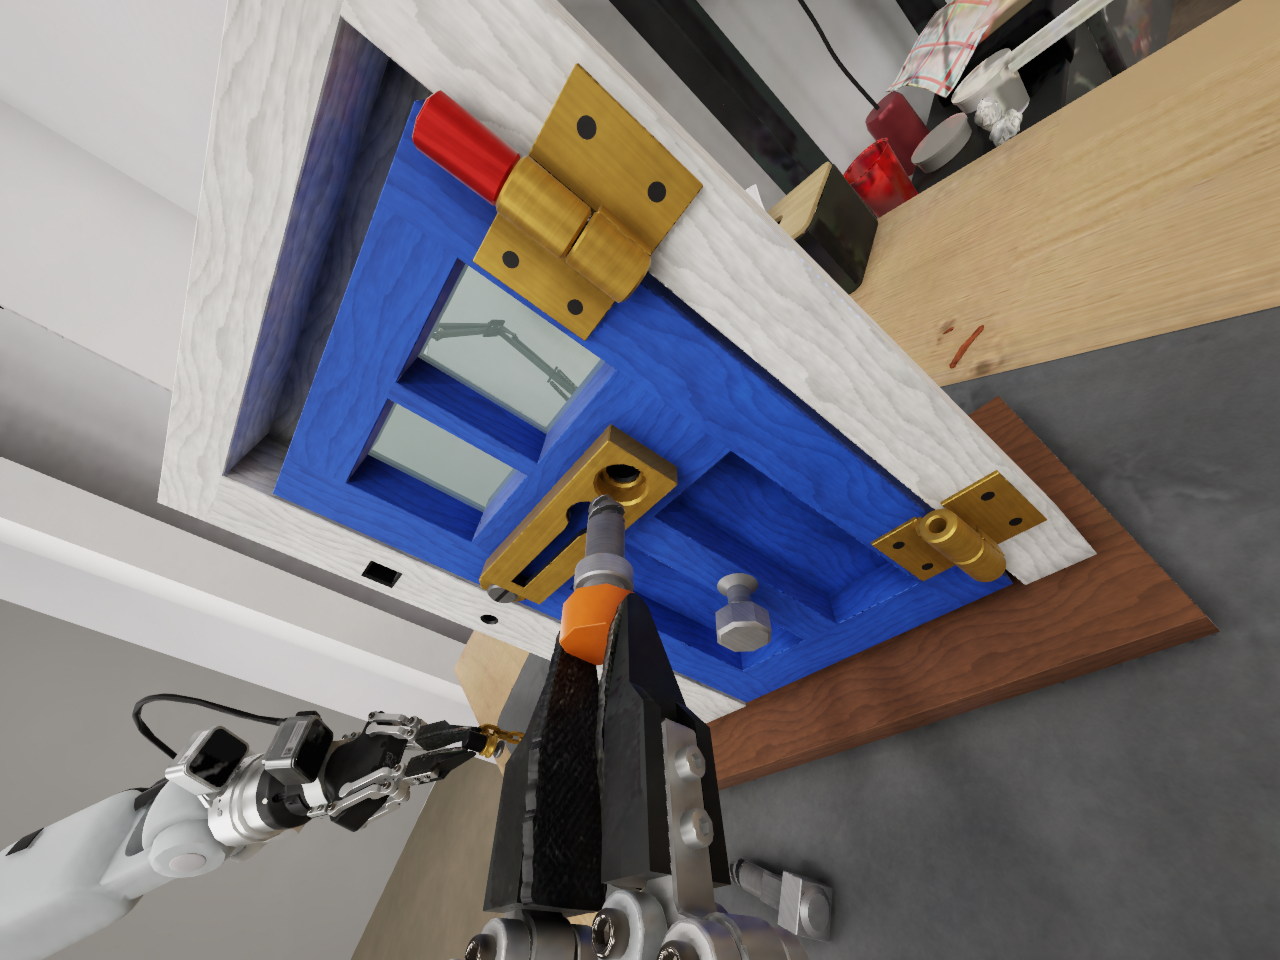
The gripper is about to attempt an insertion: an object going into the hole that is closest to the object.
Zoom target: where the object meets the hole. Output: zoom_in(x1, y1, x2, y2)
zoom_in(500, 410, 680, 590)
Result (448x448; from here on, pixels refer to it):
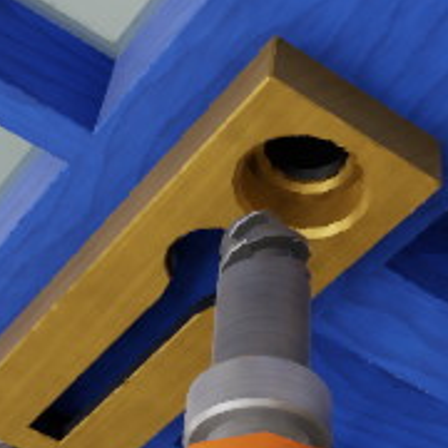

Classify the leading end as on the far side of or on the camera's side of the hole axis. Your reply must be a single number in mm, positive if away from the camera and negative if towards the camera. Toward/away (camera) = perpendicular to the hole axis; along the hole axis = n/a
-0.2

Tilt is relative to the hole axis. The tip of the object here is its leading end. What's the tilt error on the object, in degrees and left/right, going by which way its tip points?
4° left

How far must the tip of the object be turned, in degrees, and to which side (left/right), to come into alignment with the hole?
4 degrees, right

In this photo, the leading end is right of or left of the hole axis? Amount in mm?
left, 4.4 mm

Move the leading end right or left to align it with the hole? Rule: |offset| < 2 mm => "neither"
right

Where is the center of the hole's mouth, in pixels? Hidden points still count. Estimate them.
(302, 186)

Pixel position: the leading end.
(267, 213)

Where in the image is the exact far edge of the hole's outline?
(296, 231)

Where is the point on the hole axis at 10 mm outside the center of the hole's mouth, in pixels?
(296, 235)

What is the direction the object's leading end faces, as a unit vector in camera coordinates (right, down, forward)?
[-0.02, -0.68, 0.74]

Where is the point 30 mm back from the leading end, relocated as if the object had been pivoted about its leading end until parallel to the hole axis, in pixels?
(243, 386)

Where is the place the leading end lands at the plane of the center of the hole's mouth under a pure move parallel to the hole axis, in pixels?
(271, 181)
